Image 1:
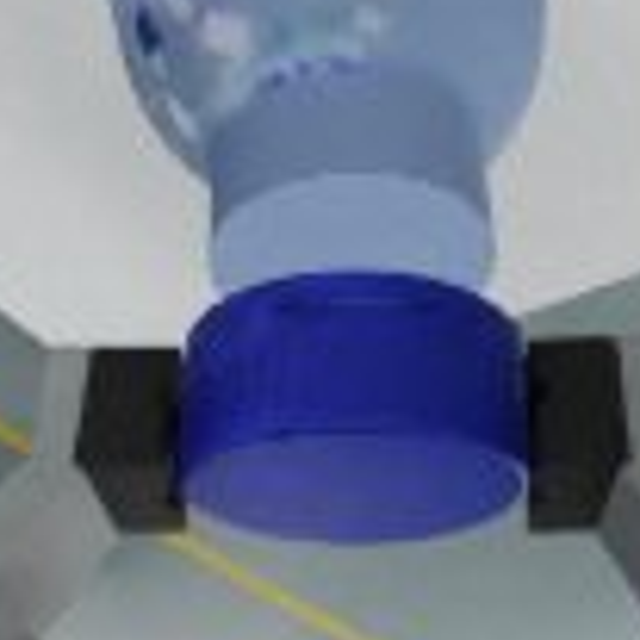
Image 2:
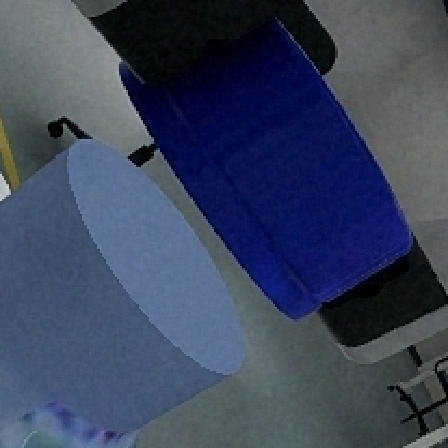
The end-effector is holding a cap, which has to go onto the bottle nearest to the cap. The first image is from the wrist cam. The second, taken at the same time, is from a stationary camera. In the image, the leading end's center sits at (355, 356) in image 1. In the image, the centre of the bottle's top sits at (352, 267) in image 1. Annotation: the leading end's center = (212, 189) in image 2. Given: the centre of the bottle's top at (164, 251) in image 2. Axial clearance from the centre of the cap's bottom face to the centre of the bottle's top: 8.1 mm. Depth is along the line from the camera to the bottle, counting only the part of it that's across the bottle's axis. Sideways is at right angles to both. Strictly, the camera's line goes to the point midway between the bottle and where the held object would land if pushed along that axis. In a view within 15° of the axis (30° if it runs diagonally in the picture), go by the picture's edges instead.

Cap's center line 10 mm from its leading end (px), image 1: (355, 433)
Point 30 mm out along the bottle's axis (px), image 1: (369, 498)
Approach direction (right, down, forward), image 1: [0.00, -0.74, 0.67]
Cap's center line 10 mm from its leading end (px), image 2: (277, 147)
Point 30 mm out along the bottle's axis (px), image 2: (372, 116)
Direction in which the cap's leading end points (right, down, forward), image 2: [-0.82, 0.50, 0.28]
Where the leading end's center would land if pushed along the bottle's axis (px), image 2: (162, 223)
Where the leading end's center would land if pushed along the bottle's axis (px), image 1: (351, 300)
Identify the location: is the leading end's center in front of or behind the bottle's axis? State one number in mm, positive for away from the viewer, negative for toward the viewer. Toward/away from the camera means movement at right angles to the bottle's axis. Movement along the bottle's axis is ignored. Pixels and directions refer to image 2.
6.0
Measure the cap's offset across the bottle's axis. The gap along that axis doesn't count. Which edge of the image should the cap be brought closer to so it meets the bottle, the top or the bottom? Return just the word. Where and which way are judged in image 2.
bottom
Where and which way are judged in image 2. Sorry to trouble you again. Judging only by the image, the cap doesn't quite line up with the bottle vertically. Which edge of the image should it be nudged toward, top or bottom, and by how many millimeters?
Bottom, 3.1 mm
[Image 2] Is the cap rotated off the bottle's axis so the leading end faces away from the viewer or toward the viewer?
Toward
